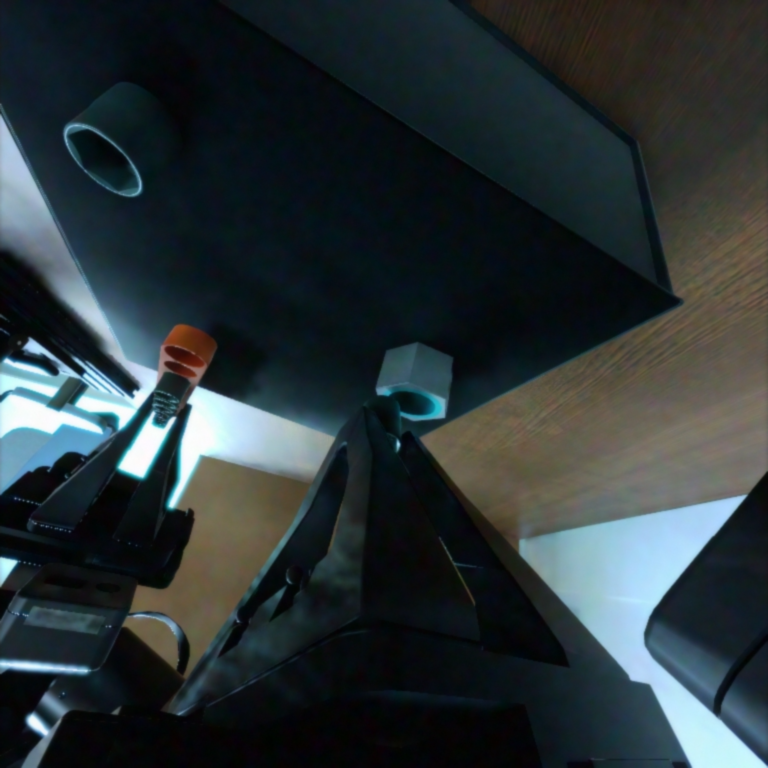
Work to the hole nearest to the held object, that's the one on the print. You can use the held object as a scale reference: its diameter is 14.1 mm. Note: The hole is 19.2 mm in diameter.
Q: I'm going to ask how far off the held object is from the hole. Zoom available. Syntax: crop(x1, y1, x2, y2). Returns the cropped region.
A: crop(300, 310, 460, 470)
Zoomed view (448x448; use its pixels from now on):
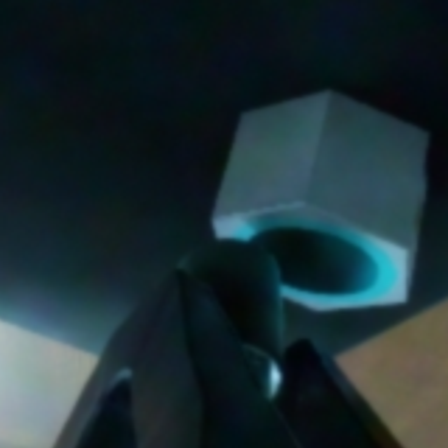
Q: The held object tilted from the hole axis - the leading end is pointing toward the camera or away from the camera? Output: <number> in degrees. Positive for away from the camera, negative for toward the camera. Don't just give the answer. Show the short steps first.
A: If it were straight, the held object would be seen about 65° from end-on
It's seen about 40° from end-on
Its tail end leans 65 - 40 = 25° toward the camera, so its leading end points away from the camera
=> +25
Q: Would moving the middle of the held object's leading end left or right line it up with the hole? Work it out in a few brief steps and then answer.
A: Leading end at [227, 276], hole at [311, 263]
Gap along the axis ≈ 6.6 mm
Pushed straight in, it lands at [238, 234]
Its miss has a component of 77.4 px left
Scale that way ≈ 7.23 px/mm
Offset = 77.4 / 7.23 = 10.7 mm
=> Right
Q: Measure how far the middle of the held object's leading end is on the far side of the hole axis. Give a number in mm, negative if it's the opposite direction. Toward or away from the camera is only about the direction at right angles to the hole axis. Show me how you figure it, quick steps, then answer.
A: Leading end at [227, 276], hole at [311, 263]
Gap along the axis ≈ 6.6 mm
Pushed straight in, it lands at [238, 234]
Its miss has a component of 10.0 px toward the camera
Scale that way ≈ 3.31 px/mm
Offset = 10.0 / 3.31 = 3.0 mm
=> -3.0
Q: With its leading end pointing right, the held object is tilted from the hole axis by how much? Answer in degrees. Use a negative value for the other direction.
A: -12
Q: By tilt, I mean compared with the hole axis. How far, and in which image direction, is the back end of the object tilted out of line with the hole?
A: 12° to the right
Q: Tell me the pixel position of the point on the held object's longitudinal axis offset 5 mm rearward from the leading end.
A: [228, 301]
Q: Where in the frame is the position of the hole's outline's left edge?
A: [244, 246]
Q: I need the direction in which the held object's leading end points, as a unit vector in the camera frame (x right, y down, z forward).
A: [-0.02, -0.59, 0.81]
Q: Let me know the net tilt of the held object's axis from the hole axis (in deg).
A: 28 degrees
